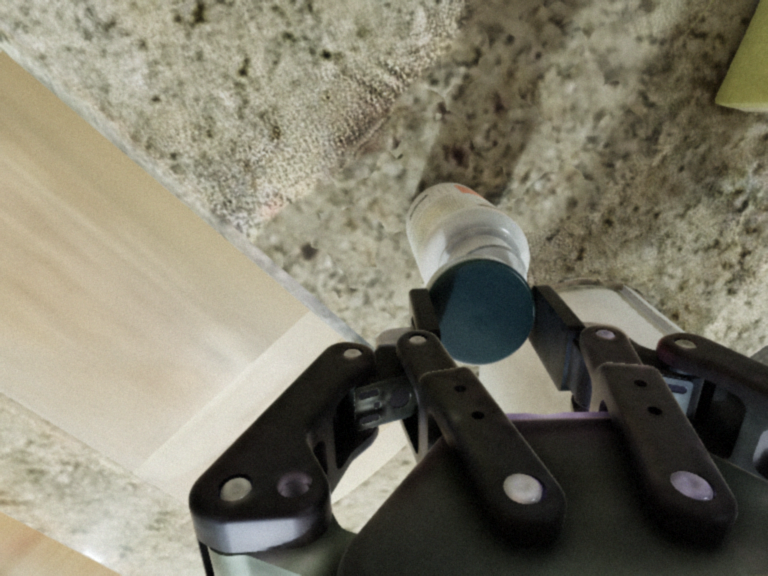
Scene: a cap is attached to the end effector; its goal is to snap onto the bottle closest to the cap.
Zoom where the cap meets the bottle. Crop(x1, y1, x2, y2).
crop(380, 160, 600, 380)
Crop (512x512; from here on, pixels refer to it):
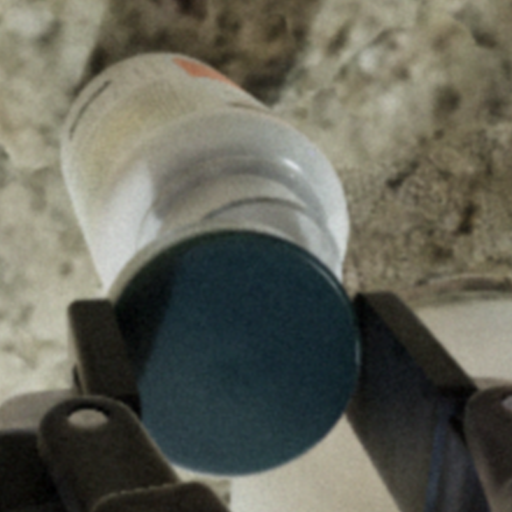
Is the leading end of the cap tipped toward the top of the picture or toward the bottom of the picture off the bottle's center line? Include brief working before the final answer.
Leading end at (218,337)
10 mm back along its center line: (229,354)
If it were straight, that would be at (233,363)
The difference has a component of 8.8 px toward the top of the picture
At about 5.8 px/mm, that's 8.8 / 5.8 = 1.5 mm
Its rear end leans asin(1.5 / 10) = 9° that way, so its leading end points toward the bottom of the picture
=> Down
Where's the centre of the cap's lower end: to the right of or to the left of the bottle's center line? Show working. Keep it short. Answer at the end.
Leading end at (218,337), bottle at (254,282)
Gap along the axis ≈ 14.5 mm
Pushed straight on, it lands at (199,304)
Its miss has a component of 52.6 px to the left
Scale that way ≈ 5.55 px/mm
Offset = 52.6 / 5.55 = 9.5 mm
=> Left
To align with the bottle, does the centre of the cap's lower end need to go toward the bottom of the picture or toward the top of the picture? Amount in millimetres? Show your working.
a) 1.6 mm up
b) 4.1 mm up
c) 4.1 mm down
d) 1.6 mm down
Leading end at (218,337), bottle at (254,282)
Gap along the axis ≈ 14.5 mm
Pushed straight on, it lands at (199,304)
Its miss has a component of 21.7 px toward the bottom of the picture
Scale that way ≈ 5.23 px/mm
Offset = 21.7 / 5.23 = 4.1 mm
=> b
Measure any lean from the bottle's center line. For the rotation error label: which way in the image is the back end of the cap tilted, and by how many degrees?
Left, 5°
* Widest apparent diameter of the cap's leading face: 245 px
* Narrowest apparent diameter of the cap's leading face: 231 px
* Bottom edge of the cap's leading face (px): (212,451)
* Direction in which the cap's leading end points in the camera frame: [0.03, -0.22, 0.97]
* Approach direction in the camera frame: [-0.05, -0.37, 0.93]
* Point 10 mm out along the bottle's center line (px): (269,303)
